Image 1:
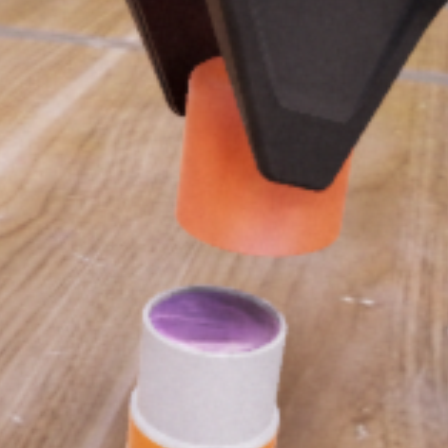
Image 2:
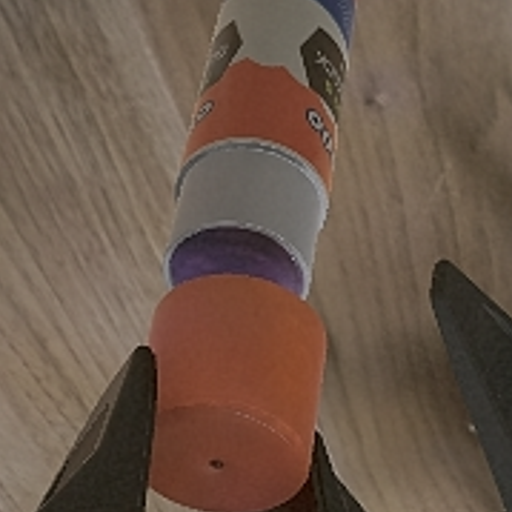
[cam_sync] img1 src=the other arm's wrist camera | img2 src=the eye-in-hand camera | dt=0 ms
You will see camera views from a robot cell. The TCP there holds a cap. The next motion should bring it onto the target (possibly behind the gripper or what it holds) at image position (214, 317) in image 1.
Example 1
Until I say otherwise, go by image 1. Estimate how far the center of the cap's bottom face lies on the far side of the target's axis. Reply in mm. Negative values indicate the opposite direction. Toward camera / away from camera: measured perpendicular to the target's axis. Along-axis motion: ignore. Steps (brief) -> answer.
Image 1: leading end at (256, 219), target at (214, 317)
Image 2: leading end at (239, 335), target at (235, 277)
Let g be the gap along the axis, d the offset away from image 1's camera, and s the offset to the right in image 1
s ≈ 5.0 mm
In image 1 it looks 17.1 mm out along the axis: 0.87 g + 0.5 d - 0.01 s = 17.1
In image 2 it looks 8.6 mm out along the axis: 0.71 g - 0.59 d - 0.39 s = 8.6
Solving: g = 17.7 mm, d = 3.5 mm
Answer: 3.5

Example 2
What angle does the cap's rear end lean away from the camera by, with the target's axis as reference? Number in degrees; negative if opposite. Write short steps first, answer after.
If it were straight, the cap would be seen about 66° from end-on
It's seen about 65° from end-on
Its rear end leans 66 - 65 = 1° toward the camera, so its leading end points away from the camera
Answer: -1
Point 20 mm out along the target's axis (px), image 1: (226, 212)
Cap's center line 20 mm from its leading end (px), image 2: (221, 438)
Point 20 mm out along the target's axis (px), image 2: (217, 368)
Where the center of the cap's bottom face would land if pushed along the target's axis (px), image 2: (254, 256)
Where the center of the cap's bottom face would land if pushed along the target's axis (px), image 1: (244, 311)

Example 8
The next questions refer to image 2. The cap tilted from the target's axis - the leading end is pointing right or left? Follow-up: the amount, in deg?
Left, 1°
